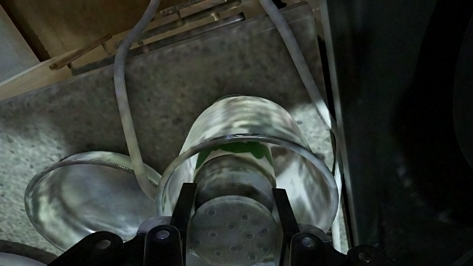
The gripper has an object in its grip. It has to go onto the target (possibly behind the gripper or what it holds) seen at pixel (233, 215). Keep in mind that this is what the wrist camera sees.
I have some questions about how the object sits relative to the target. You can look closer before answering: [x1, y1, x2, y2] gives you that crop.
[150, 106, 310, 266]
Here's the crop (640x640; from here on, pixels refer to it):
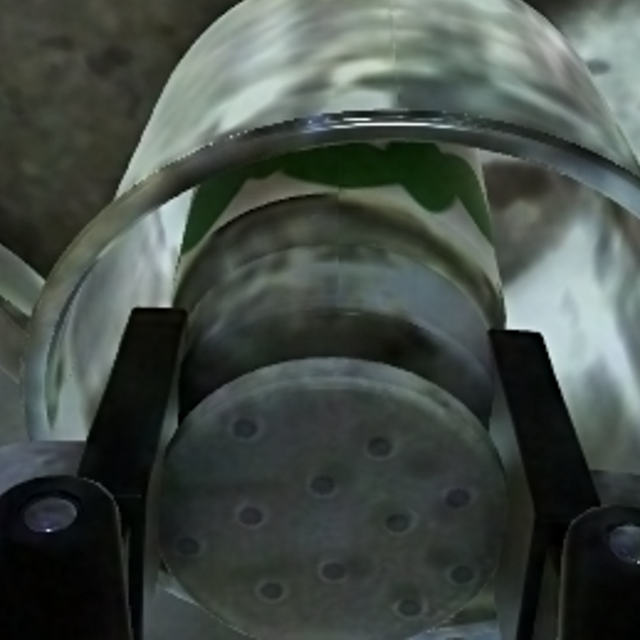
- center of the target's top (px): [334, 436]
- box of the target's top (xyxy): [167, 309, 502, 544]
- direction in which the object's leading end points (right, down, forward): [0.00, -0.40, 0.91]
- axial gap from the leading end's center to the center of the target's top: 11.4 mm
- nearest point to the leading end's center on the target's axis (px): [332, 512]
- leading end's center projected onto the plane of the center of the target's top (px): [333, 419]

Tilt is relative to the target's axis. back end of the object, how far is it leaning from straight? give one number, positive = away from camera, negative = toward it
-7°

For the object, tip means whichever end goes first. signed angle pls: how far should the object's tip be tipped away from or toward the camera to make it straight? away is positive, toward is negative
-7°

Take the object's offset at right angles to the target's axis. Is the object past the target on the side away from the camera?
No

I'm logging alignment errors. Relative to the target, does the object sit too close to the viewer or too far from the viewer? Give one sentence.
It sits too close to the viewer.
